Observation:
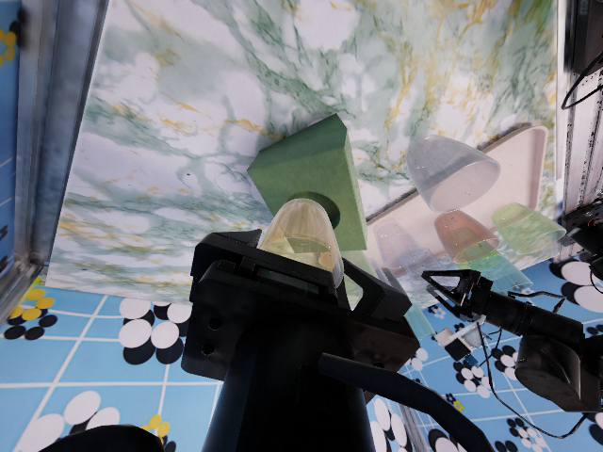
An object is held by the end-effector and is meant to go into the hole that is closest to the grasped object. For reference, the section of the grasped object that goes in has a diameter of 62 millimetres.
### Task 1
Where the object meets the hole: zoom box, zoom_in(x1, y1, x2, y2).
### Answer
zoom_in(220, 170, 360, 310)
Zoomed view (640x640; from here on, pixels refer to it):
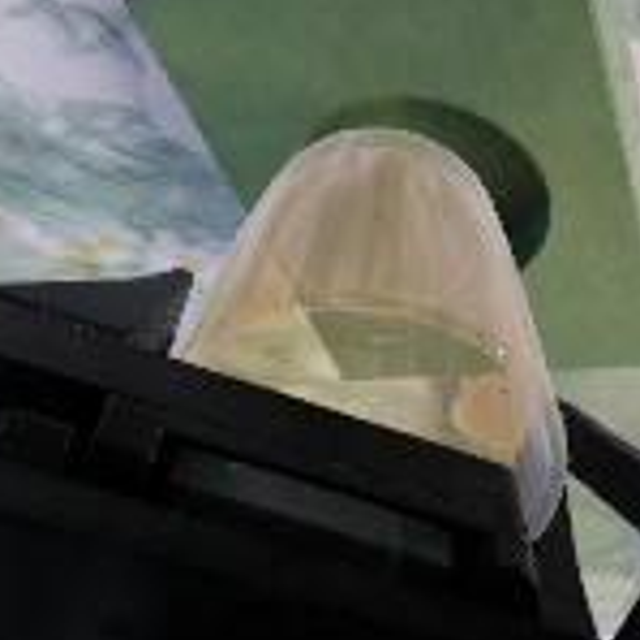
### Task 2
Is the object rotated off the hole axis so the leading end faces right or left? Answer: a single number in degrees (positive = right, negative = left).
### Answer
-6
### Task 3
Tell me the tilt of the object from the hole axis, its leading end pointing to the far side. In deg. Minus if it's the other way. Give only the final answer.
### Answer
+14
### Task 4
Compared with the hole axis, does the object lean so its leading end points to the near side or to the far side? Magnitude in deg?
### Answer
14° to the far side
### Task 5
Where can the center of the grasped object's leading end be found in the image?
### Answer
(379, 227)
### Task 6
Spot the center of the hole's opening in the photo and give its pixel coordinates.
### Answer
(416, 205)
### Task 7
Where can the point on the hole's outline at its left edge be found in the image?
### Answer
(288, 169)
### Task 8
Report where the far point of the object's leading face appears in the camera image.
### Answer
(358, 314)
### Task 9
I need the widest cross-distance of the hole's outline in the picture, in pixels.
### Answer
267
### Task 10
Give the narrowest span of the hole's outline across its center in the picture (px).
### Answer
193
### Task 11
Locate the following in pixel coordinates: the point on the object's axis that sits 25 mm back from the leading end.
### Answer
(372, 288)
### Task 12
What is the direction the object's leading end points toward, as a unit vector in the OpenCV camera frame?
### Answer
[0.06, -0.56, 0.82]
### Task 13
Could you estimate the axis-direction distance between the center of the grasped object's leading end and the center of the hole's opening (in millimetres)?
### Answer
10
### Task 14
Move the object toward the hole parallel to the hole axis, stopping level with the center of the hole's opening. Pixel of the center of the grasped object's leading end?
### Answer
(387, 199)
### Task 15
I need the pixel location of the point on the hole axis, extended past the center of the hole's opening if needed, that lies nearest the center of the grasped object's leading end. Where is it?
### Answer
(409, 232)
